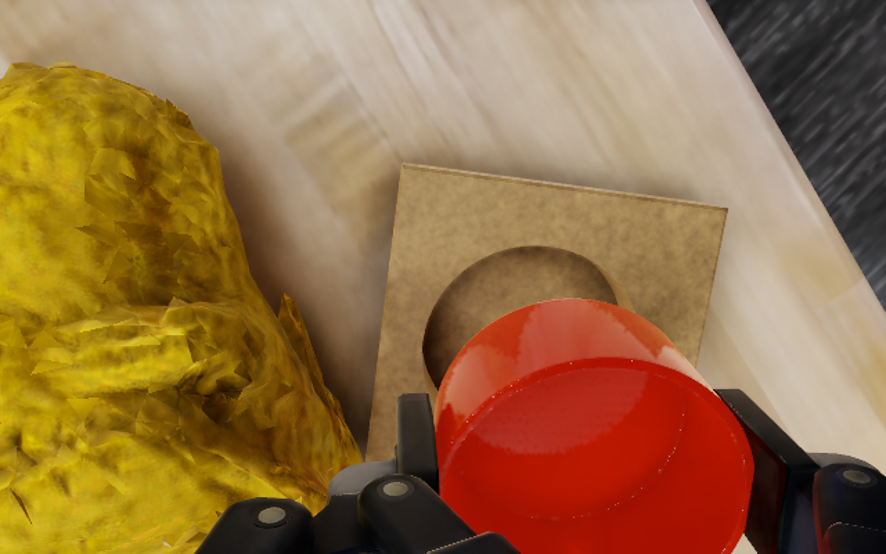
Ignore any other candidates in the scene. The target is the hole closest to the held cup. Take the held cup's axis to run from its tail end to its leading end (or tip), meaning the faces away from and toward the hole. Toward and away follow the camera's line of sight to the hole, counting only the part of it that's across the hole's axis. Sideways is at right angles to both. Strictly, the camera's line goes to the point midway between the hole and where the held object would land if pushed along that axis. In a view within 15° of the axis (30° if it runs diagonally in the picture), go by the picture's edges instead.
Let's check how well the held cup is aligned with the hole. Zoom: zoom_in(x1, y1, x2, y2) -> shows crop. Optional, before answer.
zoom_in(300, 90, 760, 550)
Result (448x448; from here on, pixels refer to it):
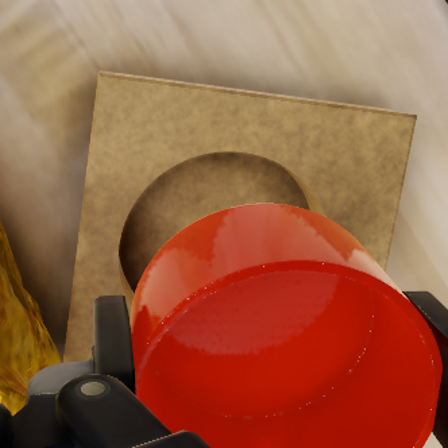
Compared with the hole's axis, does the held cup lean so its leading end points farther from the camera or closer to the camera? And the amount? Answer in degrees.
8° closer
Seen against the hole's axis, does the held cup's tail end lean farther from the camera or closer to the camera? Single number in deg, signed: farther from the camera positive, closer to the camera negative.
+8
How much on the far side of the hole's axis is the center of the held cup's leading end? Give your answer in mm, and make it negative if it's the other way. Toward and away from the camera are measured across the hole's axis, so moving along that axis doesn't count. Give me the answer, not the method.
+4.0
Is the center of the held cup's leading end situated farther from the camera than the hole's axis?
yes
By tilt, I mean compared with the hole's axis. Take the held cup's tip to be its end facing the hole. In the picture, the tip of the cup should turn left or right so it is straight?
left
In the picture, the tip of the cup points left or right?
right
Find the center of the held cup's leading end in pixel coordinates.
x=255, y=316
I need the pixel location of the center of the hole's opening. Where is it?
x=226, y=258
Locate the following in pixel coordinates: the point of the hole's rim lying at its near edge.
x=175, y=165
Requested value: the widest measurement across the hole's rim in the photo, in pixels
215
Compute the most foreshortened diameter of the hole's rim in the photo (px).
204
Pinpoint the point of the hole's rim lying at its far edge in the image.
x=274, y=346
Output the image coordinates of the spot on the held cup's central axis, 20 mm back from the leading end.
x=272, y=365
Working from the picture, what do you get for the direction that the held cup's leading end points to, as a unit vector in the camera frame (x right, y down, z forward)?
[-0.03, -0.35, 0.94]
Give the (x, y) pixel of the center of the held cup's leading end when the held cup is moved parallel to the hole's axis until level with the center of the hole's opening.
x=230, y=270
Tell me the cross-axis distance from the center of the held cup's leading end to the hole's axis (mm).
4.0
